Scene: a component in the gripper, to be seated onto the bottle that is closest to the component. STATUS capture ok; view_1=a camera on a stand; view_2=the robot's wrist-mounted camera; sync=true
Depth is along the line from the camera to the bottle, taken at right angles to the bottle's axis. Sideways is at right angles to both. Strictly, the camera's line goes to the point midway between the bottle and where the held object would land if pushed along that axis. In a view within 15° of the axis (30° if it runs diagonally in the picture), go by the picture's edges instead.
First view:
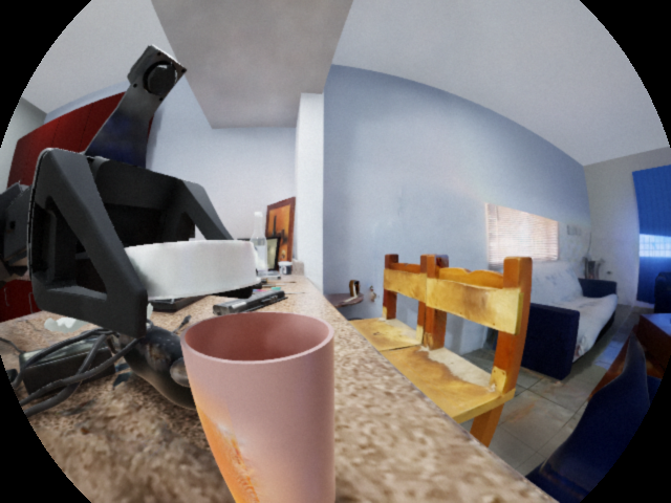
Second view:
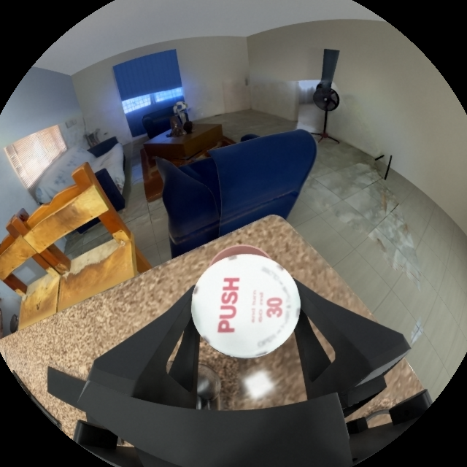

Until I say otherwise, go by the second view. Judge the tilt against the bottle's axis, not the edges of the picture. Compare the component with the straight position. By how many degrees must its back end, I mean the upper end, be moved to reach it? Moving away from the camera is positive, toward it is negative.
+4.2°
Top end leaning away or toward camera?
toward
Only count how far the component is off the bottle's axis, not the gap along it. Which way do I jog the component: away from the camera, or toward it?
away
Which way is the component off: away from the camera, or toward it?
toward
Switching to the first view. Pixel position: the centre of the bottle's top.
(256, 329)
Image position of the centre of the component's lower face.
(185, 287)
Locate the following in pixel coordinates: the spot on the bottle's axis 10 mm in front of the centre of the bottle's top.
(254, 299)
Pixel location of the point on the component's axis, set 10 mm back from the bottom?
(182, 260)
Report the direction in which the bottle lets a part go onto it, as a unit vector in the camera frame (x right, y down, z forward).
[0.01, 1.00, 0.00]
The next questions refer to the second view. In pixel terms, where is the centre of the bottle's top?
(241, 272)
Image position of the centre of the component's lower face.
(245, 308)
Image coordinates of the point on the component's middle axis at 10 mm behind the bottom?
(245, 303)
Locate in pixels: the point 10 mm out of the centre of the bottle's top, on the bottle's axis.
(240, 264)
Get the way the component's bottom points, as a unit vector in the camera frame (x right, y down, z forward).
[0.07, 0.60, 0.80]
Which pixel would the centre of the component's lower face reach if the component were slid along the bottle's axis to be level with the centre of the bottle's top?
(246, 313)
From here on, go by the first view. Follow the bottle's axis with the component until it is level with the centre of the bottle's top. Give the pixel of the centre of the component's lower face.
(188, 318)
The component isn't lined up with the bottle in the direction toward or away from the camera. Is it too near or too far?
Too far
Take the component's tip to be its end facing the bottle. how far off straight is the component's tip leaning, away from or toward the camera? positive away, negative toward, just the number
-2.4°
